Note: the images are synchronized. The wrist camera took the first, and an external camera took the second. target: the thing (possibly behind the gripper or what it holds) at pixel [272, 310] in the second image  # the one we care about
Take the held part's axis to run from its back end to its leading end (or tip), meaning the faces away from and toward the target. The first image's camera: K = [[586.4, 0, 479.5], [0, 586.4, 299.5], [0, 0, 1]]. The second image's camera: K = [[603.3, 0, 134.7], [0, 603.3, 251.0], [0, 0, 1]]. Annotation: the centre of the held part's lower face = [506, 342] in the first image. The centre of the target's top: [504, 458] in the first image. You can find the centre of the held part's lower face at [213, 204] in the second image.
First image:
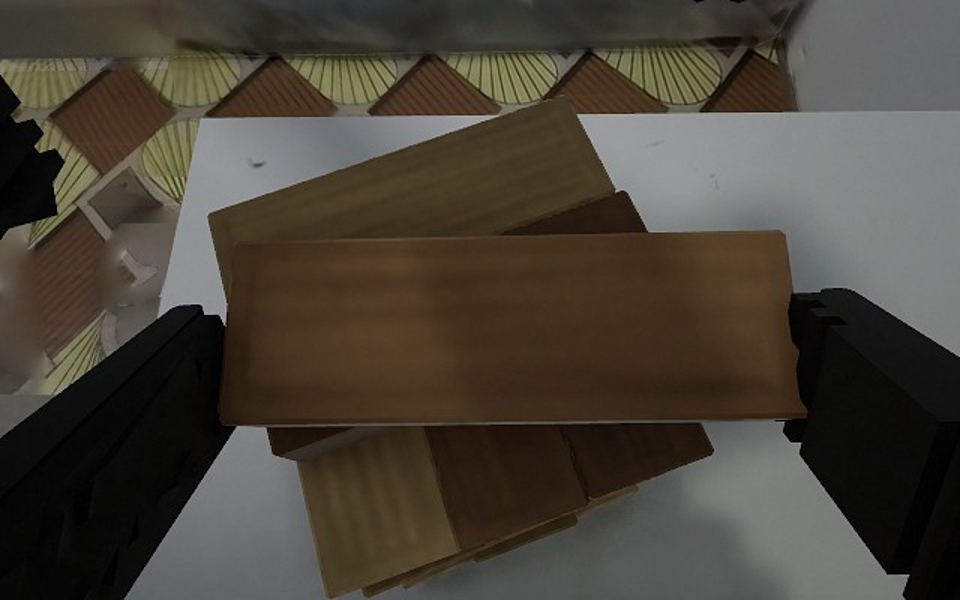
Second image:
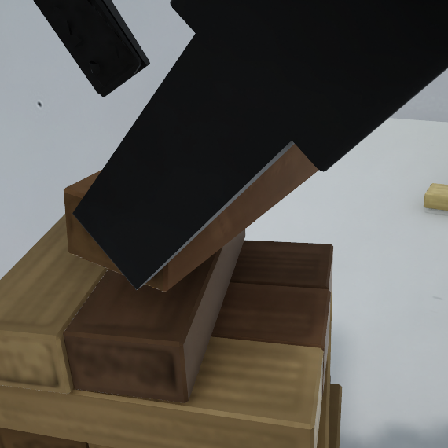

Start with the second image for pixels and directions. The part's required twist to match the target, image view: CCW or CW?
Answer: CCW
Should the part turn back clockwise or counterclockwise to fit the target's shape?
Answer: counterclockwise
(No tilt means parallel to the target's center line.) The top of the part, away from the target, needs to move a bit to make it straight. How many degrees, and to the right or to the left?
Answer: 6° to the left
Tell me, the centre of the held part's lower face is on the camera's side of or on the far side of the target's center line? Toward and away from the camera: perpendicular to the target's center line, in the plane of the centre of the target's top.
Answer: Far side
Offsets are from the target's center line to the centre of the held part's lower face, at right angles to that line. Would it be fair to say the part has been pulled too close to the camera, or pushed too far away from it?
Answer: pushed
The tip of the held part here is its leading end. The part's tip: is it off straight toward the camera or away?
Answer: Away, by 3°.
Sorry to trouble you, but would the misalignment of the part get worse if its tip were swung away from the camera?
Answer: Yes
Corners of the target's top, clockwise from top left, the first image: [418, 417], [542, 372], [594, 502], [461, 553]
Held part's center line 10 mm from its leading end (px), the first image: [506, 329]
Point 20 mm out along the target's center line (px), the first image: [503, 444]
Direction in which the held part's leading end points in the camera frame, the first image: [0.03, 0.23, 0.97]
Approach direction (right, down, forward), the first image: [0.04, 0.35, 0.94]
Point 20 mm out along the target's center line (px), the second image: [271, 224]
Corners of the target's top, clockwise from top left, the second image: [229, 280], [330, 286], [325, 346], [209, 335]
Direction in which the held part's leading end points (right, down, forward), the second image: [0.01, 0.86, 0.51]
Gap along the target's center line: 21.9 mm
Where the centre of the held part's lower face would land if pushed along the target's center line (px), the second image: [219, 293]
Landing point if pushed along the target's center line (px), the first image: [506, 377]
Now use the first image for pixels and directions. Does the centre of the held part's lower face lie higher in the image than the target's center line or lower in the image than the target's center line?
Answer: Higher
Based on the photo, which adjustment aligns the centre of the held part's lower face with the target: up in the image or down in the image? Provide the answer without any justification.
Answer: Down
